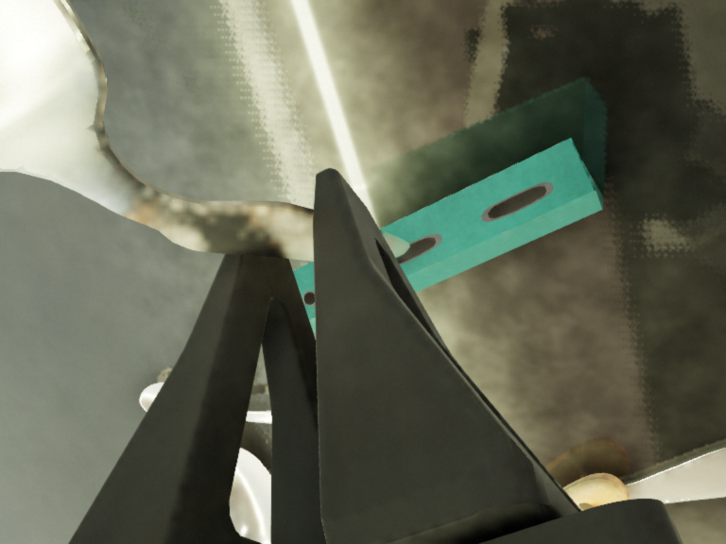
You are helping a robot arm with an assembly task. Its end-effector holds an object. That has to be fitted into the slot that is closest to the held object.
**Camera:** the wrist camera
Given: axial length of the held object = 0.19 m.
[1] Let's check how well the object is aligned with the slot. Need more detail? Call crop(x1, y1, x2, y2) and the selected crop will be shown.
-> crop(340, 210, 460, 330)
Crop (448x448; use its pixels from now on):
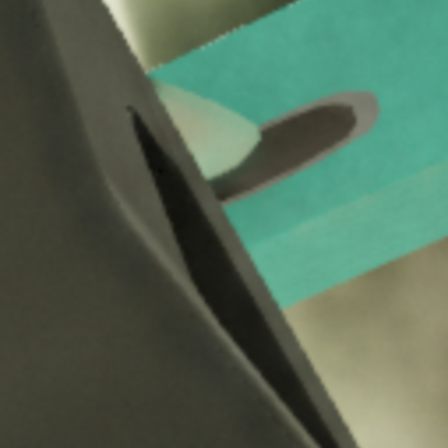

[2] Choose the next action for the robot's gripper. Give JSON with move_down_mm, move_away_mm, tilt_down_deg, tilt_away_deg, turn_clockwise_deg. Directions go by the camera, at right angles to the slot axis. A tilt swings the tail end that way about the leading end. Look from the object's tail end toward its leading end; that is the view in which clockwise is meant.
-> {"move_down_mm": -1.8, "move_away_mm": -0.3, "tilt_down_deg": 0, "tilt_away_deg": 0, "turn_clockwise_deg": 0}
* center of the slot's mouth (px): (255, 160)
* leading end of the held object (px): (204, 174)
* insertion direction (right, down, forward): [0.34, 0.05, 0.94]
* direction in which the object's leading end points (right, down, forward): [0.33, 0.05, 0.94]
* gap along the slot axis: 10.0 mm
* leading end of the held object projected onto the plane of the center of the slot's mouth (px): (246, 183)
